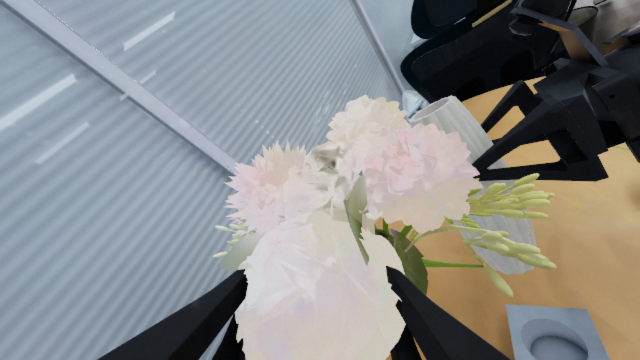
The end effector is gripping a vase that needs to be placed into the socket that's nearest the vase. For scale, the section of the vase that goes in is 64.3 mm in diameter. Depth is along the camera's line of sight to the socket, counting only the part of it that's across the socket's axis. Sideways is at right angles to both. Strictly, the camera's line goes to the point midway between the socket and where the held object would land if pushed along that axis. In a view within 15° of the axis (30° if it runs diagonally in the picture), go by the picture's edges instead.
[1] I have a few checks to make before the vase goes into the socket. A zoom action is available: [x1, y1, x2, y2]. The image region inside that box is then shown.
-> [390, 110, 640, 360]
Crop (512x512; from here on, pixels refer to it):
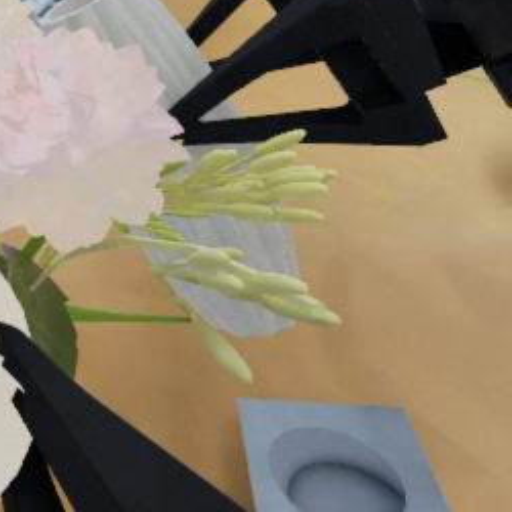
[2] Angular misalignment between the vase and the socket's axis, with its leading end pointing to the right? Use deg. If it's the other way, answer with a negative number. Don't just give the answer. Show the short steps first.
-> Leading end at (246, 303)
50 mm back along its center line: (213, 242)
If it were straight, that would be at (213, 242)
The difference has a component of 0.1 px to the right
At about 2.05 px/mm, that's 0.1 / 2.05 = 0.0 mm
Its tail end leans asin(0.0 / 50) = 0° that way
Answer: 0
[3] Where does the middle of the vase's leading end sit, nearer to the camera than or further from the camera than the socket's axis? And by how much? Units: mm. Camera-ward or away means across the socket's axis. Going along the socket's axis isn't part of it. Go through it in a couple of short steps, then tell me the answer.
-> Leading end at (246, 303), socket at (330, 474)
Gap along the axis ≈ 154.1 mm
Pushed straight in, it lands at (333, 465)
Its miss has a component of 10.6 px further from the camera
Scale that way ≈ 1.78 px/mm
Offset = 10.6 / 1.78 = 6.0 mm
Answer: 6.0 mm further
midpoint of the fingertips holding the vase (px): (158, 105)
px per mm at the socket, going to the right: 1.9
